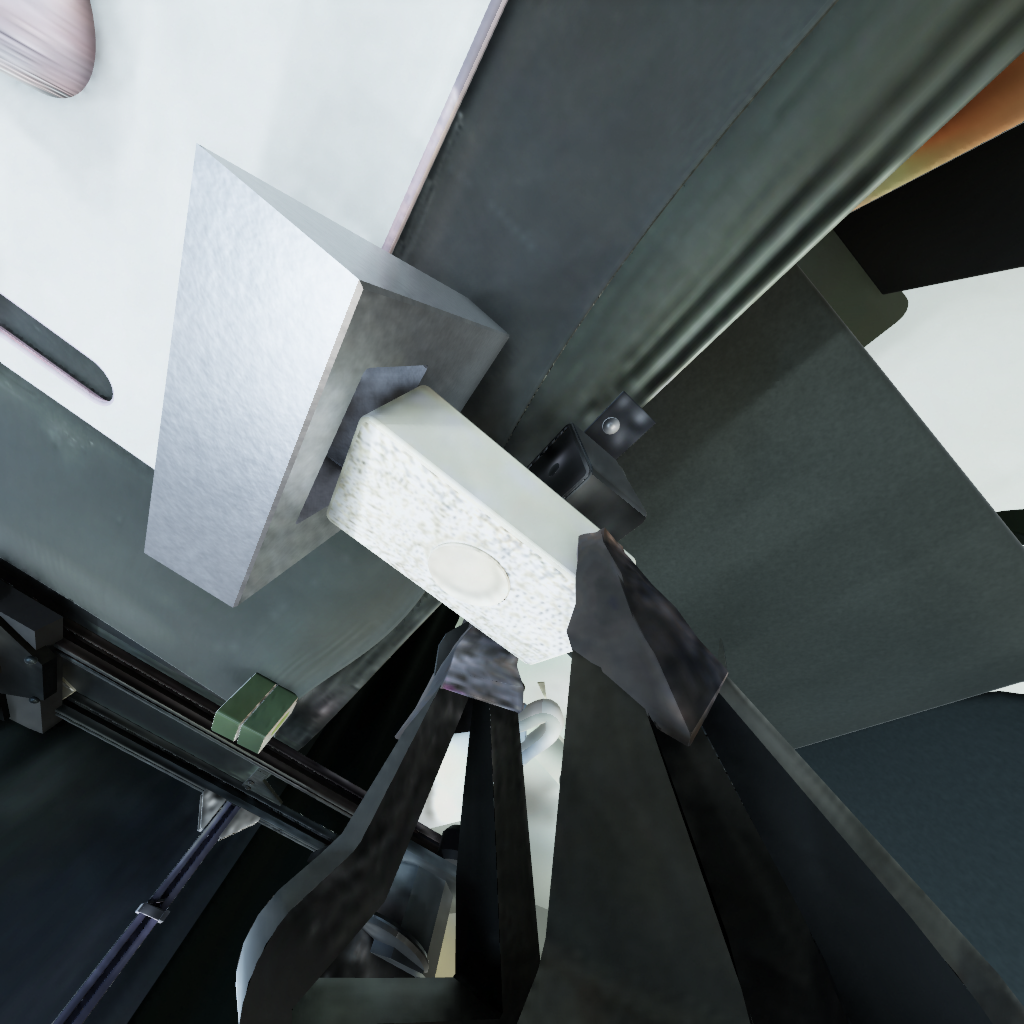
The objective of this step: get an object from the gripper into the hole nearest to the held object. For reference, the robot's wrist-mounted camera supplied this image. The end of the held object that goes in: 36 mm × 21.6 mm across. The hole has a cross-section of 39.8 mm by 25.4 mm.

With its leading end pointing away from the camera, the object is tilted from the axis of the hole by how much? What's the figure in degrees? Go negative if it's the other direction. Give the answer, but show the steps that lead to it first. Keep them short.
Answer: If it were straight, the object would be seen about 73° from end-on
It's seen about 75° from end-on
Its rear end leans 75 - 73 = 2° further from the camera, so its leading end points nearer to the camera
Final answer: -2

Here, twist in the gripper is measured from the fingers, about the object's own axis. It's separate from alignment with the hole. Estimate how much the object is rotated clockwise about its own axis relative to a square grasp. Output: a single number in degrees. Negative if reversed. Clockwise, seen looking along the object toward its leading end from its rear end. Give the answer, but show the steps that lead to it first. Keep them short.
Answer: Across its leading end, its midline runs from (338, 473) to (396, 433)
Square in the fingers, that would run from (338, 472) to (396, 434)
So it's rolled about 1° anticlockwise
Final answer: -1

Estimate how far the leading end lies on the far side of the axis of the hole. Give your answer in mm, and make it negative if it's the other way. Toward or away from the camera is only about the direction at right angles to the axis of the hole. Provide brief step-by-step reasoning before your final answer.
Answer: Leading end at (370, 451), hole at (364, 442)
Gap along the axis ≈ 1.4 mm
Pushed straight in, it lands at (365, 447)
Its miss has a component of 4.3 px further from the camera
Scale that way ≈ 1.51 px/mm
Offset = 4.3 / 1.51 = 2.8 mm
Final answer: +2.8

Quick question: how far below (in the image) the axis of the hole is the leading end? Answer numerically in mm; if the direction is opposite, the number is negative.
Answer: +0.6

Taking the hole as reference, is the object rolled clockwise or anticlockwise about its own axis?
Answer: anticlockwise

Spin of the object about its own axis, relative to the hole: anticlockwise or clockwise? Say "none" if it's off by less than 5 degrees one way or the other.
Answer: anticlockwise

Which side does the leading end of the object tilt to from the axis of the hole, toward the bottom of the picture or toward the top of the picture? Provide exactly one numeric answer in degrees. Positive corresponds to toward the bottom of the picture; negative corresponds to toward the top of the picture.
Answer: 0
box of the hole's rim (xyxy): [294, 365, 429, 525]
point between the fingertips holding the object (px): (543, 575)
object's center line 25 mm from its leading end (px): (455, 515)
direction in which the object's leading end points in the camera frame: [-0.77, -0.61, -0.17]
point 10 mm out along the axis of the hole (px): (400, 470)
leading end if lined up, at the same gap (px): (369, 446)
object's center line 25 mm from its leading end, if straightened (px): (456, 515)
